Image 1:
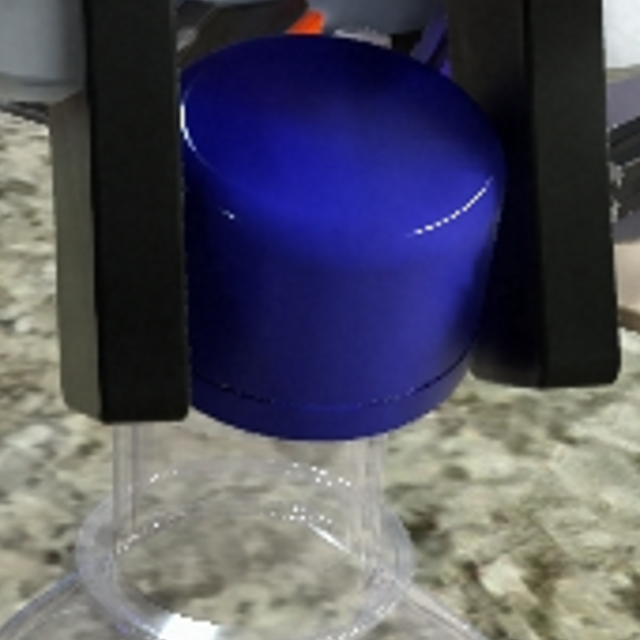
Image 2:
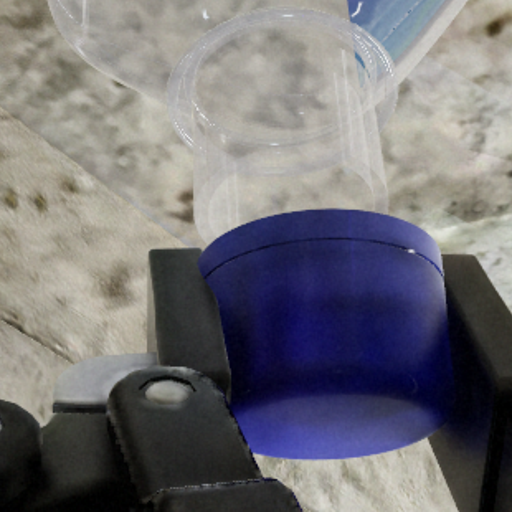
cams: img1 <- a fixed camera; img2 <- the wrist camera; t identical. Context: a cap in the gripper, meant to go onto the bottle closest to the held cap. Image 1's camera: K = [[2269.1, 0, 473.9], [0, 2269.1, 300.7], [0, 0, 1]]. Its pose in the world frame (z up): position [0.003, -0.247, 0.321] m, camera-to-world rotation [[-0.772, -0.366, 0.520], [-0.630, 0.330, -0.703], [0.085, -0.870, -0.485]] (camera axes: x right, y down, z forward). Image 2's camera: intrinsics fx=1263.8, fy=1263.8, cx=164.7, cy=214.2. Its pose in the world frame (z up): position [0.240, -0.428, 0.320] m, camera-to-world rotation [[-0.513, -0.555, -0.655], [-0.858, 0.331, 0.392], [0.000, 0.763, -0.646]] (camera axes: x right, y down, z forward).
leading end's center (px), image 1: [301, 320]
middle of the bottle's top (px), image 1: [253, 364]
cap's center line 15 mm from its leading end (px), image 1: [320, 189]
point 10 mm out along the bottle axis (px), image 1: [257, 268]
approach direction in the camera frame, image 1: [-0.09, 0.87, 0.49]
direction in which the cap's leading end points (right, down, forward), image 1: [-0.16, 0.75, 0.64]
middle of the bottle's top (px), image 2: [290, 212]
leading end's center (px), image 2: [317, 264]
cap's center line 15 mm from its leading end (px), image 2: [325, 374]
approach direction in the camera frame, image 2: [0.00, -0.76, 0.65]
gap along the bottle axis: 0.006 m
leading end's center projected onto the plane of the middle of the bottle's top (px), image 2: [313, 228]
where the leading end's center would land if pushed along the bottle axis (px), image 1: [297, 379]
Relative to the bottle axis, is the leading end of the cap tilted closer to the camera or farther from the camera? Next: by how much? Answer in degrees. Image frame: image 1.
11.6° farther
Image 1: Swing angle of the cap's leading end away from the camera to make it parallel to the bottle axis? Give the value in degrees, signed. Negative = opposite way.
-11.6
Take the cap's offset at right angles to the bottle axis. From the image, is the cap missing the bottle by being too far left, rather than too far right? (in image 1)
No
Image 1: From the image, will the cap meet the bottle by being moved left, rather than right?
Yes
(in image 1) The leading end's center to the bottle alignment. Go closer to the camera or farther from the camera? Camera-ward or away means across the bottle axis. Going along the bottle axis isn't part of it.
farther
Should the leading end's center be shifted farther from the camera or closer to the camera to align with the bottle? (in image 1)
farther
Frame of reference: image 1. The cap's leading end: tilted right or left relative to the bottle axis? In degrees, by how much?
3.9° left
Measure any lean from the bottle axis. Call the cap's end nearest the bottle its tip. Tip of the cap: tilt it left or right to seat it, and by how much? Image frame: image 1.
Right by 3.9°
